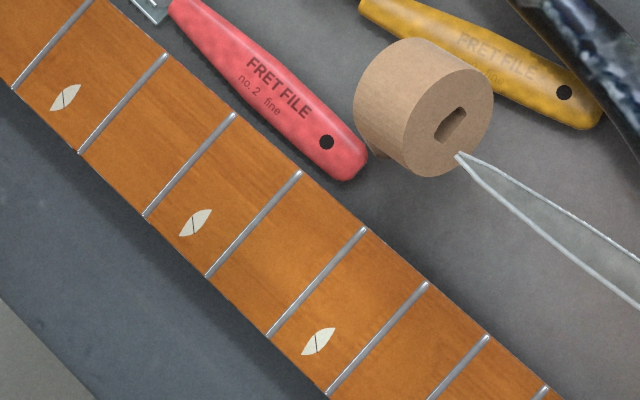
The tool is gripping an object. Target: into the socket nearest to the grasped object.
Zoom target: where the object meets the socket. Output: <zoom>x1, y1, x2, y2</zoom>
<zoom>380, 80, 550, 250</zoom>
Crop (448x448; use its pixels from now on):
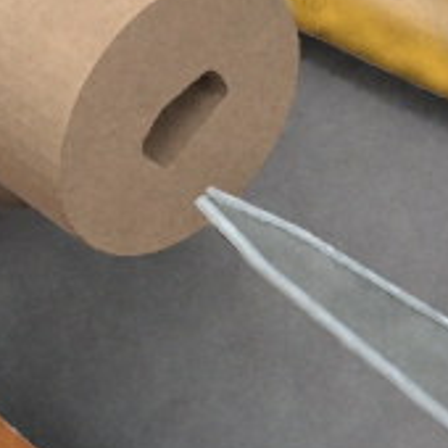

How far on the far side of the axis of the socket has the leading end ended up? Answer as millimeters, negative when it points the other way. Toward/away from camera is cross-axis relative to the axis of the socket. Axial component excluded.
-0.5

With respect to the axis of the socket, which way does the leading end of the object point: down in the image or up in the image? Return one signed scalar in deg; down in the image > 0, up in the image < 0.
-1

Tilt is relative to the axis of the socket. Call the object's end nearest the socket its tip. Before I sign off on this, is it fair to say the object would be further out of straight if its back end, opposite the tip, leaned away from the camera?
Yes
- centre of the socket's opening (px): (182, 117)
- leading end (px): (202, 196)
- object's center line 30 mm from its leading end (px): (416, 348)
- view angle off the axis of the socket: 52°
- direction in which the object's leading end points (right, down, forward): [-0.61, -0.52, 0.59]
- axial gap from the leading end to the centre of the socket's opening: 8.7 mm
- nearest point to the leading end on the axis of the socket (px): (236, 152)
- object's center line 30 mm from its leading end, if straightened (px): (408, 336)
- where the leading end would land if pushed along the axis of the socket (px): (149, 159)
